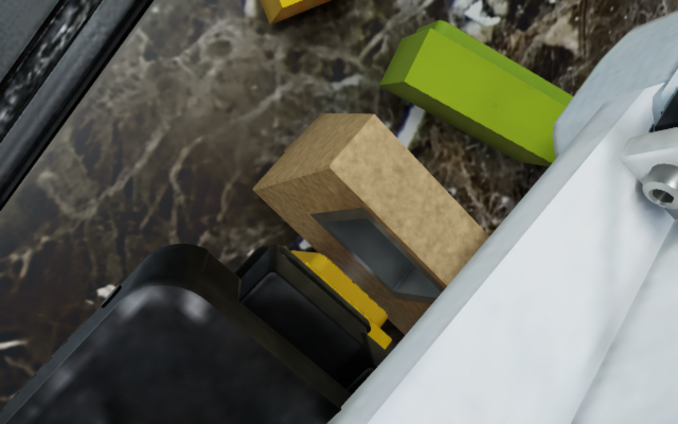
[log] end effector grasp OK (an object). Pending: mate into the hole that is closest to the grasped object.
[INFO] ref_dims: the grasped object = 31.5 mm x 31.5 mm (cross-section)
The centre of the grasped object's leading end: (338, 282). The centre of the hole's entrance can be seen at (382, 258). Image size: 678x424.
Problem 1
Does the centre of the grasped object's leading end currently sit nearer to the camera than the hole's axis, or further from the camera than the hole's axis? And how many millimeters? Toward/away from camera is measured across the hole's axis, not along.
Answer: Nearer, 4.4 mm
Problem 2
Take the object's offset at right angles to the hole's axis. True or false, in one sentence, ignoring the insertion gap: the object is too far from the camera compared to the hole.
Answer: False, it is not too far from the camera.
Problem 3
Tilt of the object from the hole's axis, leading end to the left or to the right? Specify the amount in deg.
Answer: Left, 1°
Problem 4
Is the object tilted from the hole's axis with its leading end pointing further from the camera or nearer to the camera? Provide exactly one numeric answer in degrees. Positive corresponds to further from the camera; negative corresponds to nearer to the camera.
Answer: -1
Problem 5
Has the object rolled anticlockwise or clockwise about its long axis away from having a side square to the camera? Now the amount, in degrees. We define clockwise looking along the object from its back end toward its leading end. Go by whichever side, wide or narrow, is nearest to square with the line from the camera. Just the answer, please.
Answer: Clockwise, 21°
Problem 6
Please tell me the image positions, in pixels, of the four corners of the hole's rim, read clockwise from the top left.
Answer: (322, 222), (367, 218), (448, 299), (393, 291)
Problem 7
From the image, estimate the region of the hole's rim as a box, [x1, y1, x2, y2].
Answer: [322, 218, 448, 299]
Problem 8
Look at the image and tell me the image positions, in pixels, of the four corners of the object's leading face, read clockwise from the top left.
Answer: (288, 249), (322, 252), (393, 318), (351, 307)
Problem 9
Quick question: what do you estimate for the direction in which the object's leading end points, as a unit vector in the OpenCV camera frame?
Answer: [0.61, -0.74, 0.28]
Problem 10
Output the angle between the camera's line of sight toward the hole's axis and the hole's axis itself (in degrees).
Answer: 74°
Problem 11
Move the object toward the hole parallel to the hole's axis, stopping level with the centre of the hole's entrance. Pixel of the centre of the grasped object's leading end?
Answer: (369, 243)
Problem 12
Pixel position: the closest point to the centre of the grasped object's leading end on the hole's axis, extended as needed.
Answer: (351, 296)
